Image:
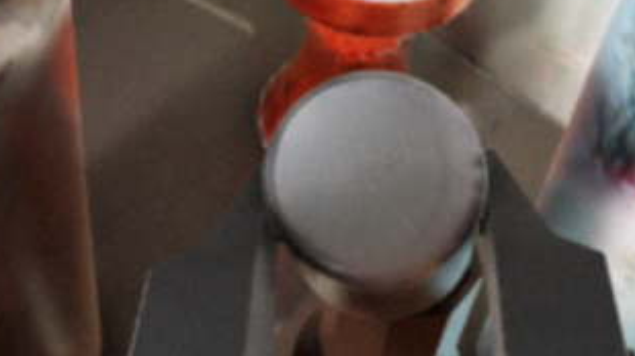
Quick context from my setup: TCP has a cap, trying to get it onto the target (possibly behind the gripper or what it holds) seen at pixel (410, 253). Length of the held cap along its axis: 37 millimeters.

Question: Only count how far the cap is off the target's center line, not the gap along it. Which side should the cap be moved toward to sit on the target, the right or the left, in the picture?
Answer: right
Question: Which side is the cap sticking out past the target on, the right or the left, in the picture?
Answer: left
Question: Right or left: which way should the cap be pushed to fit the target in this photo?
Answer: It should be pushed to the right.
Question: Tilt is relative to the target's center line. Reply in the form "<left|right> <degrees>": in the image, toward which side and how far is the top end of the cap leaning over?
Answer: left 4
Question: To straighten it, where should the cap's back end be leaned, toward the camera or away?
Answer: It should be leaned away from the camera.
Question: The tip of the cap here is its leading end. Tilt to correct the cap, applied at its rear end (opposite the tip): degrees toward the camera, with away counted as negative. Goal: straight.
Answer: -22°
